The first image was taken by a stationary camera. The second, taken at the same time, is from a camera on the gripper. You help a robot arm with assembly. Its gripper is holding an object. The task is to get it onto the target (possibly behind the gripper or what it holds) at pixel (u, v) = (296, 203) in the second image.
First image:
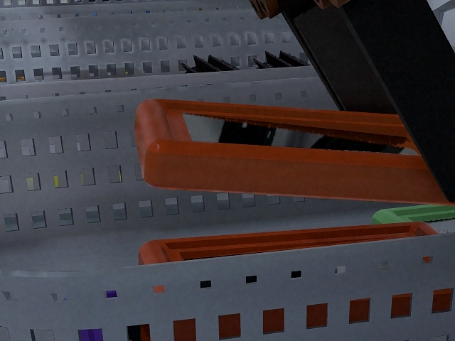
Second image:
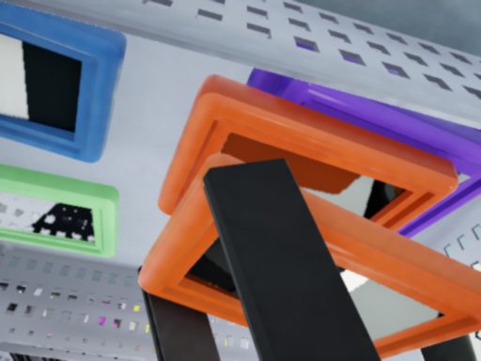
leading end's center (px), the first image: (303, 170)
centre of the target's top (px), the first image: (309, 257)
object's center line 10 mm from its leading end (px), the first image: (306, 139)
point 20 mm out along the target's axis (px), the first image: (308, 197)
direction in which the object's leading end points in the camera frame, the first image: [-0.09, 0.97, 0.22]
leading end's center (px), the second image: (306, 268)
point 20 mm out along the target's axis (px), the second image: (297, 246)
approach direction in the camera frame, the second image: [0.07, -0.78, 0.63]
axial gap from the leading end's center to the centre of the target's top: 30 mm
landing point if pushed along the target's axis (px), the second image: (303, 201)
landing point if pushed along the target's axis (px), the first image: (304, 259)
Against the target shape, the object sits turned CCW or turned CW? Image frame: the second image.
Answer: CW
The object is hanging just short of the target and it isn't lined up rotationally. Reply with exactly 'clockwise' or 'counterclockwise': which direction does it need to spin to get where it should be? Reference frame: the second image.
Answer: counterclockwise
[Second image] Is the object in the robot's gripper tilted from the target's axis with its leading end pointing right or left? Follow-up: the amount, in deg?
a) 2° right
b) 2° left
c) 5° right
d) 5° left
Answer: c
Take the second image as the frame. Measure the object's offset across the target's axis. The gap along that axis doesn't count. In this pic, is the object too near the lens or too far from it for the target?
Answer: Too near
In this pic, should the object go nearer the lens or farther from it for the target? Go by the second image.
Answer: Farther
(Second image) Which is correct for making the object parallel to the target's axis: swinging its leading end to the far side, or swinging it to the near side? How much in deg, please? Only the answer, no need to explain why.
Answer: near side, 4°
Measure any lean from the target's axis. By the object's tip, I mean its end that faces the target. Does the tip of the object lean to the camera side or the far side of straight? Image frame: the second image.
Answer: It leans to the far side, by 4°.
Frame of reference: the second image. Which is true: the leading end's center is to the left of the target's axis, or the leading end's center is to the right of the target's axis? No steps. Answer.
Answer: right
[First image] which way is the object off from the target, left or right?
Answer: left
